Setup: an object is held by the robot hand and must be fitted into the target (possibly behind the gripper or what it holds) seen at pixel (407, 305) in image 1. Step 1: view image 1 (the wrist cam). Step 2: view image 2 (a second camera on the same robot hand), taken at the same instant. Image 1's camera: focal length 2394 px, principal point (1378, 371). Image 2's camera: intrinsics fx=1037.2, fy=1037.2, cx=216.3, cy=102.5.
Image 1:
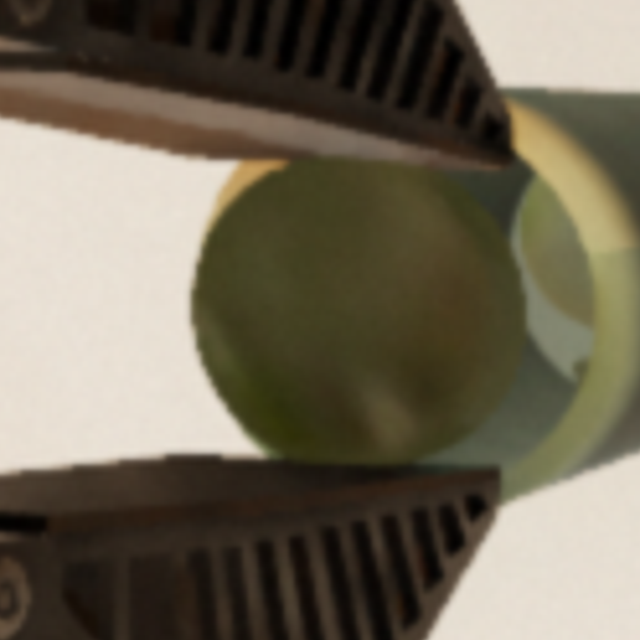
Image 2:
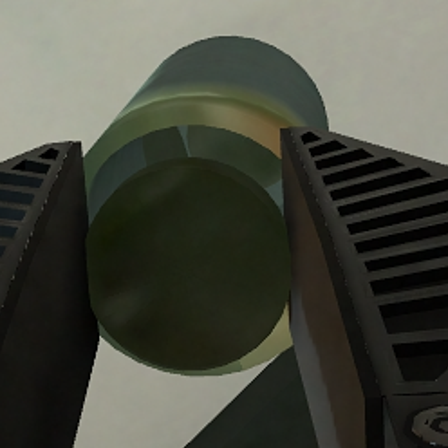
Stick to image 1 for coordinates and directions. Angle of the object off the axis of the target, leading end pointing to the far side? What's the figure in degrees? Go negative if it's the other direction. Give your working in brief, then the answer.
If it were straight, the object would be seen about 26° from end-on
It's seen about 29° from end-on
Its rear end leans 29 - 26 = 3° to the far side, so its leading end points to the near side
Final answer: -3

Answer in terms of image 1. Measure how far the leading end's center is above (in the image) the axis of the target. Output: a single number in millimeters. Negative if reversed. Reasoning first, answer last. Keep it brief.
Leading end at (381, 309), target at (407, 305)
Gap along the axis ≈ 4.4 mm
Pushed straight in, it lands at (404, 305)
Its miss has a component of 0.5 px toward the top of the picture
Scale that way ≈ 11.7 px/mm
Offset = 0.5 / 11.7 = 0.0 mm
Final answer: 0.0
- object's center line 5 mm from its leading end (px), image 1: (349, 314)
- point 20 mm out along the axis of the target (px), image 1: (290, 324)
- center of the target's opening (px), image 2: (195, 245)
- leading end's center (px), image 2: (192, 255)
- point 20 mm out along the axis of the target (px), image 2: (177, 304)
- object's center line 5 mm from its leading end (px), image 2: (187, 267)
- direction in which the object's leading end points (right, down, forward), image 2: [0.10, -0.15, 0.98]
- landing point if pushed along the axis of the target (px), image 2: (195, 243)
